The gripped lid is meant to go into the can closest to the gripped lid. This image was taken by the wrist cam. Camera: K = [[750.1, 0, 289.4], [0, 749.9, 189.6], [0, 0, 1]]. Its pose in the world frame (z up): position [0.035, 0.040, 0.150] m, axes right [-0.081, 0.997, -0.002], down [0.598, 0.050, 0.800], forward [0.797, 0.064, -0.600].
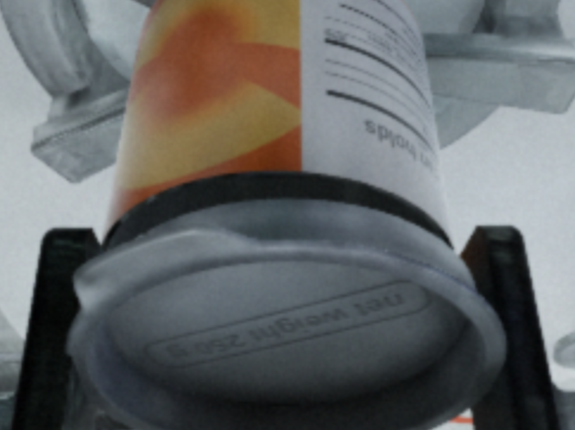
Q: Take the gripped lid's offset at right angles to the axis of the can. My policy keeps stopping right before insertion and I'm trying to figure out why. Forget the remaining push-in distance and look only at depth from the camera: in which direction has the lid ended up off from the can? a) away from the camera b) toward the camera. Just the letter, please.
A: b
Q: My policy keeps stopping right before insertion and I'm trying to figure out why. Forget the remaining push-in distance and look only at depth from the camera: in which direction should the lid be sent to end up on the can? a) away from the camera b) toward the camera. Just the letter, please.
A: a
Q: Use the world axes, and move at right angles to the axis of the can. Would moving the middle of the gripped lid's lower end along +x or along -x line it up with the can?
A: +x
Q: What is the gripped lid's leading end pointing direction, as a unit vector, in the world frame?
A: [0.07, -0.01, -1.00]
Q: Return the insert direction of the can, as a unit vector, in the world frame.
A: [0.00, 0.00, -1.00]
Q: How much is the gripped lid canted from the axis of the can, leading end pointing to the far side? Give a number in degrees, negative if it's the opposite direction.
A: 4
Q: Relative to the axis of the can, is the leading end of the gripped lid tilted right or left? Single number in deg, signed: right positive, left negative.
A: -1
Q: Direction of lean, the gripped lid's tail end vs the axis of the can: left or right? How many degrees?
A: 1° right
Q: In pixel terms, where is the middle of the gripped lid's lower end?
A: (286, 320)
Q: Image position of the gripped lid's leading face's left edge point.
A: (97, 320)
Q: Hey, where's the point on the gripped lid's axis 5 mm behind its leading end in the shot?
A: (286, 347)
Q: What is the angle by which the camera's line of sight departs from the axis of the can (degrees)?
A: 60
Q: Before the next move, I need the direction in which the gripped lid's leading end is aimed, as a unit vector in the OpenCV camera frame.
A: [-0.01, -0.76, 0.66]
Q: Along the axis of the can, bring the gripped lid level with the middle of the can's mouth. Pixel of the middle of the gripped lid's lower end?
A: (286, 246)
